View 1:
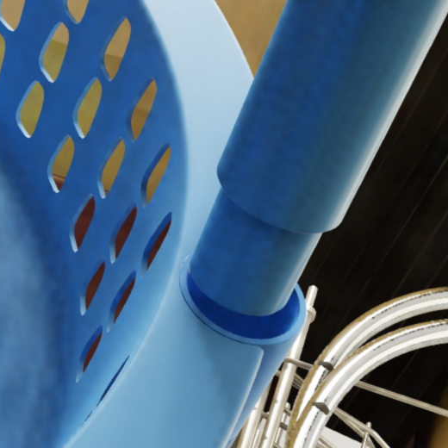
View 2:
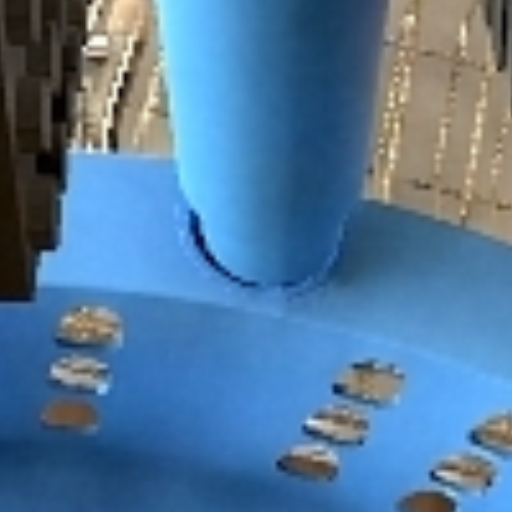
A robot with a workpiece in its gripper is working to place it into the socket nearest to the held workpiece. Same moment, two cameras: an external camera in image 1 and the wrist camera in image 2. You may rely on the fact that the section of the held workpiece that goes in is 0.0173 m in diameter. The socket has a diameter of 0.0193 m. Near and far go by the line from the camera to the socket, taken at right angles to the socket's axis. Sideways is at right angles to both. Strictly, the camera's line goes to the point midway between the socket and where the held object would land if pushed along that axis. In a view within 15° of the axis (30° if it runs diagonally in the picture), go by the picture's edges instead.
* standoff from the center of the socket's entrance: 2 mm
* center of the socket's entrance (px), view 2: [267, 214]
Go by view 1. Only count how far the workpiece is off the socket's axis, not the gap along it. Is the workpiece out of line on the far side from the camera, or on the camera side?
On the camera side, 1 mm.
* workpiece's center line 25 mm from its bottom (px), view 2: [273, 136]
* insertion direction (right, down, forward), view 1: [-0.30, 0.65, 0.70]
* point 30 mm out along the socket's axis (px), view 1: [312, 160]
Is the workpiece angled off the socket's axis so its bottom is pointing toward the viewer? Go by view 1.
yes
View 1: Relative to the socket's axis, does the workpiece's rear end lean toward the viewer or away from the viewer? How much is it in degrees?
10° away
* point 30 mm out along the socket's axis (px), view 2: [316, 116]
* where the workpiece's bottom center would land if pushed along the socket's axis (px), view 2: [270, 227]
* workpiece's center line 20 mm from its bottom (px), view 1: [283, 183]
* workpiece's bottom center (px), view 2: [273, 222]
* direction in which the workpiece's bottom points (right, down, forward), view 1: [-0.33, 0.76, 0.56]
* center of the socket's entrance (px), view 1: [243, 292]
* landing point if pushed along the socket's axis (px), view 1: [233, 291]
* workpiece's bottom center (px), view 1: [237, 283]
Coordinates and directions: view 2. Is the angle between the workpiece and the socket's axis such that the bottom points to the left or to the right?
right
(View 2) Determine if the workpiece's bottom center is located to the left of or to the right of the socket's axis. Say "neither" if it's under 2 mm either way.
neither
